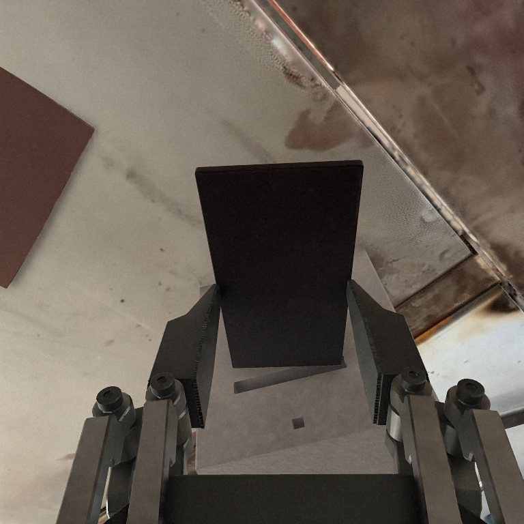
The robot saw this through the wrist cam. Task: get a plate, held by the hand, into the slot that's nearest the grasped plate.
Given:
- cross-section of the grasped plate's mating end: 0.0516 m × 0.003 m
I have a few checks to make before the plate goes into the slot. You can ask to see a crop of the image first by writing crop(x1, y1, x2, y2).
crop(120, 70, 440, 390)
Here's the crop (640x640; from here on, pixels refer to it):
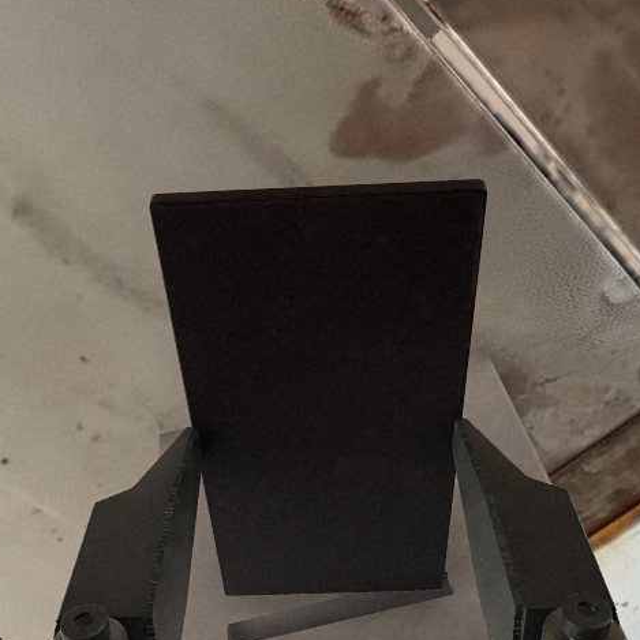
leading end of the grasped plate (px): [332, 588]
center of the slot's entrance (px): [338, 609]
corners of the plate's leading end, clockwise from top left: [224, 586], [441, 579], [442, 590], [224, 597]
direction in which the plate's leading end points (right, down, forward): [0.06, 0.71, 0.70]
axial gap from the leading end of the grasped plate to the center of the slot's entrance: 7 mm
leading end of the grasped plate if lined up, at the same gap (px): [332, 590]
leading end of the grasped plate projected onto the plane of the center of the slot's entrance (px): [339, 607]

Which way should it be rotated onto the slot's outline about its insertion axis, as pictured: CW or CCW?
CCW

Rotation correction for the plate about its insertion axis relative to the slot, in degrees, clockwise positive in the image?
-7

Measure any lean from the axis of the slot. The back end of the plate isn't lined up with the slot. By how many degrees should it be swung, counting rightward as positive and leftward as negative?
-9°

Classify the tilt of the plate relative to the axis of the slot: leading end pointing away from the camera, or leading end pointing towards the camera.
away

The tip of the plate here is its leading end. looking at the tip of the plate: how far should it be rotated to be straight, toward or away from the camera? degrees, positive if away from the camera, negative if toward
-9°

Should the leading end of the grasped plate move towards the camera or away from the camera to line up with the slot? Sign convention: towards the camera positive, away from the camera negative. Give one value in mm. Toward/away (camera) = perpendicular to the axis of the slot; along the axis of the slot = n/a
0

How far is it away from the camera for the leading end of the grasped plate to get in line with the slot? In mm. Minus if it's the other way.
0
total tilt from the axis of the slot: 13°
